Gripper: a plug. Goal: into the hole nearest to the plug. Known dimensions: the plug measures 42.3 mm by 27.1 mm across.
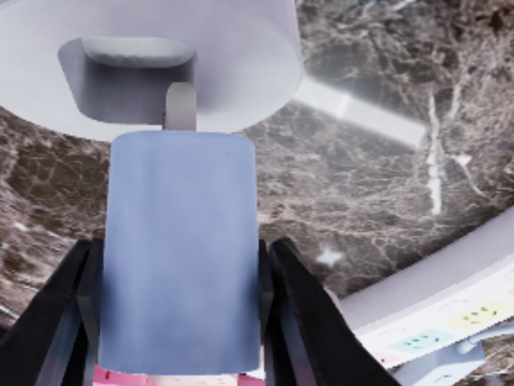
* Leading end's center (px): [178, 95]
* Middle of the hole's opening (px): [132, 88]
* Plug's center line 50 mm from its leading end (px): [173, 324]
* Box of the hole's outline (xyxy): [57, 36, 198, 124]
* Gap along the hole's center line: 1 mm
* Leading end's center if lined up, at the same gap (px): [131, 94]
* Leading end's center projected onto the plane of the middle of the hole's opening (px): [178, 89]
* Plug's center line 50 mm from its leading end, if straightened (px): [176, 324]
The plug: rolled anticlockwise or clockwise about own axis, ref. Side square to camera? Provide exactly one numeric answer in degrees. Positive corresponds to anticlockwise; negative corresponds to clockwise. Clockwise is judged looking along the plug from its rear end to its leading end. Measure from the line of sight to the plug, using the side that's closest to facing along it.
-5
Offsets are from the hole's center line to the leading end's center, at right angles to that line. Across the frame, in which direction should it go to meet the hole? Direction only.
left
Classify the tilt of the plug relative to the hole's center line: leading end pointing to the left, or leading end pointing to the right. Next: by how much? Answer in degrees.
Right, 1°
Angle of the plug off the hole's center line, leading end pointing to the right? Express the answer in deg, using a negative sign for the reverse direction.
1
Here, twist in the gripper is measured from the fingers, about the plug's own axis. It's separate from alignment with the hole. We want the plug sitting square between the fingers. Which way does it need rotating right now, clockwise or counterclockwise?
It needs rotating counterclockwise, by 5°.
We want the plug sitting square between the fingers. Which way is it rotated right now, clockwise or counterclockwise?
Right now it's rotated clockwise, by 5°.
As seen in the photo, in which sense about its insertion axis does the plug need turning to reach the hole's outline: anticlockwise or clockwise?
anticlockwise
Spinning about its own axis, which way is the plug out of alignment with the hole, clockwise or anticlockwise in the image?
It's out clockwise.
